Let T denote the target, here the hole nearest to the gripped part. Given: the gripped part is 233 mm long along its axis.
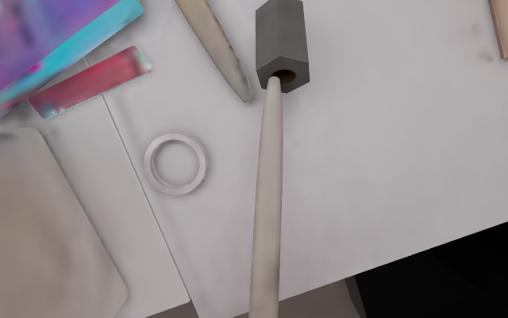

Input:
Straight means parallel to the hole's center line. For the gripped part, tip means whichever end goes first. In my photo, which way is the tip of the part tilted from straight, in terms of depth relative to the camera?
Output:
Toward the camera
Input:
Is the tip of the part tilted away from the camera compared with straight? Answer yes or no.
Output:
no
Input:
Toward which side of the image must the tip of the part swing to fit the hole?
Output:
Left
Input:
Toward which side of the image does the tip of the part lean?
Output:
Right
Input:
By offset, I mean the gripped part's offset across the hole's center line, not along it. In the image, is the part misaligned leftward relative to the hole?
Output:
Yes
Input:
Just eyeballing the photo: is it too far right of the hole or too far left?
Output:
It's too far left.
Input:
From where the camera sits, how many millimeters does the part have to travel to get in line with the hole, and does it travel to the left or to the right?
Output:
6 mm, to the right
